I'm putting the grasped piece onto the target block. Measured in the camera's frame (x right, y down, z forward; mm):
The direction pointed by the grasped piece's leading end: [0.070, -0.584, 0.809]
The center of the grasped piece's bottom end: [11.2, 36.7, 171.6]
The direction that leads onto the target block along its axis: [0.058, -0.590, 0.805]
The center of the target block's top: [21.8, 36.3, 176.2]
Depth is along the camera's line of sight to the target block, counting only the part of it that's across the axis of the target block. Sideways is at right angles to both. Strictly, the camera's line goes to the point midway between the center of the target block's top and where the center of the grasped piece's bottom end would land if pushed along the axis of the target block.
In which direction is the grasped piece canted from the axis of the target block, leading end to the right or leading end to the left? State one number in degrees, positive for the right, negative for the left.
+1
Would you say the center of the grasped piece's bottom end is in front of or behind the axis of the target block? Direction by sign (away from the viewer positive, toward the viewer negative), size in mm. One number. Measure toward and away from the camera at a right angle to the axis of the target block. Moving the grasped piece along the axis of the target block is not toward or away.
-3.2
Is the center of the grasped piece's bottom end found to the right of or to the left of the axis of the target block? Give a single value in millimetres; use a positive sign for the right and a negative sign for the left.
-10.2
